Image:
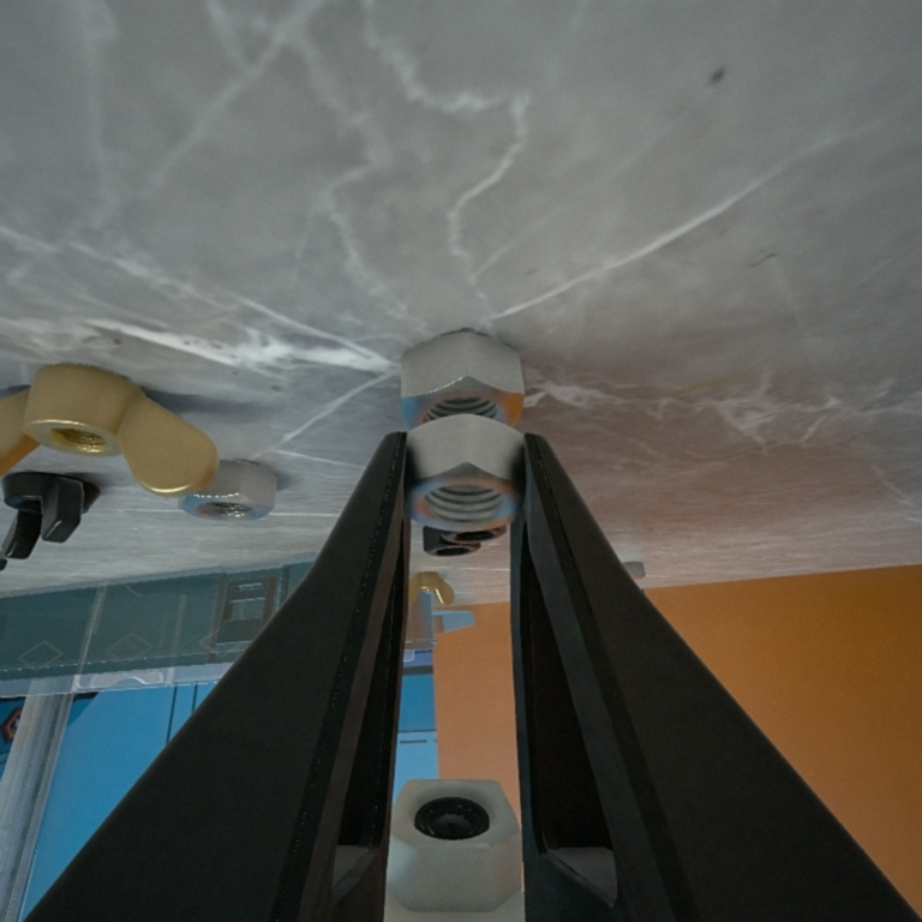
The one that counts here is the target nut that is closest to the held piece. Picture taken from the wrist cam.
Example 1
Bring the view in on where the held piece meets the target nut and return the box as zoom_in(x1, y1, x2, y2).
zoom_in(360, 340, 590, 570)
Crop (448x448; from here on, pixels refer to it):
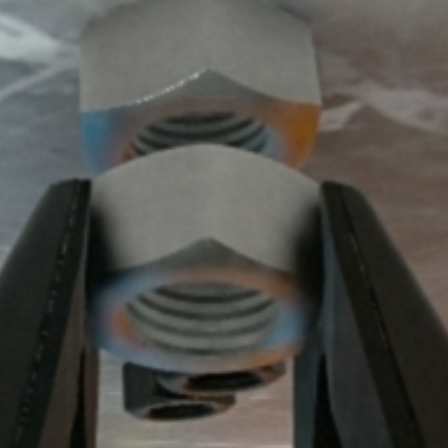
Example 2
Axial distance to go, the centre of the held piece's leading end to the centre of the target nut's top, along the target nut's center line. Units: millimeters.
6.9 mm
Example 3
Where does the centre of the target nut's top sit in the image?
(200, 155)
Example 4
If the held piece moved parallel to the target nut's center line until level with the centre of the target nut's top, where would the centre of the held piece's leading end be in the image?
(198, 155)
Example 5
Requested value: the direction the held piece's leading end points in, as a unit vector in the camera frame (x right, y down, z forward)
[0.01, -0.84, 0.54]
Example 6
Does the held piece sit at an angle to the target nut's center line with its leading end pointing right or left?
Right
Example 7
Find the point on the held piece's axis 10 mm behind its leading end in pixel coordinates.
(203, 304)
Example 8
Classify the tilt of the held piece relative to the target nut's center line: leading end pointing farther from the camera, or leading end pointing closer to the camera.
Farther
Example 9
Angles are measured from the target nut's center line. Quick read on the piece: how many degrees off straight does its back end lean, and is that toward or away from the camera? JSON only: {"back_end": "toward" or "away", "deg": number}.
{"back_end": "toward", "deg": 9}
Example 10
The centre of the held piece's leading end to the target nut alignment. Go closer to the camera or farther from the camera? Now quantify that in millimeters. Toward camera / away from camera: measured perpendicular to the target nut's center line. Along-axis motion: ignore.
Closer, 0.1 mm
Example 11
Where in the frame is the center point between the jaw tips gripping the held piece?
(203, 224)
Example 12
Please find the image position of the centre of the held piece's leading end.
(203, 216)
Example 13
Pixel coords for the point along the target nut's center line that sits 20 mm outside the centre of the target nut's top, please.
(216, 341)
